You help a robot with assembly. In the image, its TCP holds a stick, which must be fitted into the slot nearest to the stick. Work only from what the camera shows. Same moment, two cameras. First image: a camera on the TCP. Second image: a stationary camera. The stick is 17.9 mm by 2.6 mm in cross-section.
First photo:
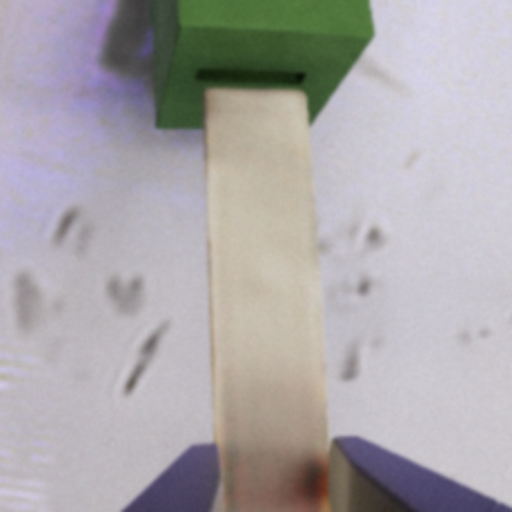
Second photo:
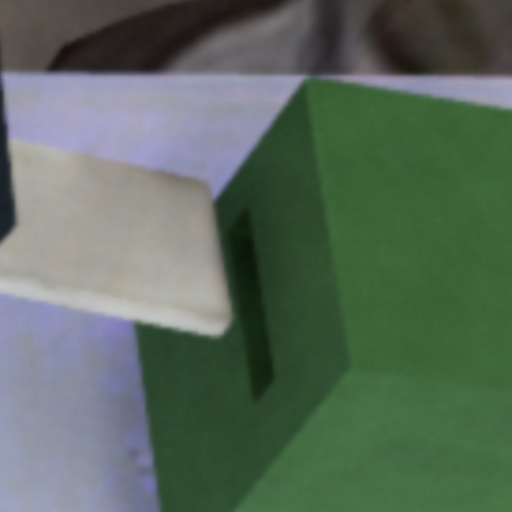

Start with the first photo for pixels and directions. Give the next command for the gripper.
Tilt the stick's rear end 3° away from the camera, pivoting on its leading end. Twist it 5° clockwise, as seen from its rear end. Shift the stick 5.2 mm away from the camera. Then slide it straight in.
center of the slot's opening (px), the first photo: x=250, y=76
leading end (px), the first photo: x=254, y=91
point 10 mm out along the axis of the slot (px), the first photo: x=254, y=125
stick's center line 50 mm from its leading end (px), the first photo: x=269, y=375
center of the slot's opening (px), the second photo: x=250, y=304
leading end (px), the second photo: x=218, y=259
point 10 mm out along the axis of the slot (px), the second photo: x=156, y=290
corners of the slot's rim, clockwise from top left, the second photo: x=248, y=203, x=274, y=379, x=253, y=406, x=227, y=231
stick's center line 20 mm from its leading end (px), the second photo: x=29, y=219
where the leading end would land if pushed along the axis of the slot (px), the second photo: x=272, y=267
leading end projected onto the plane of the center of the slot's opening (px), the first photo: x=251, y=63
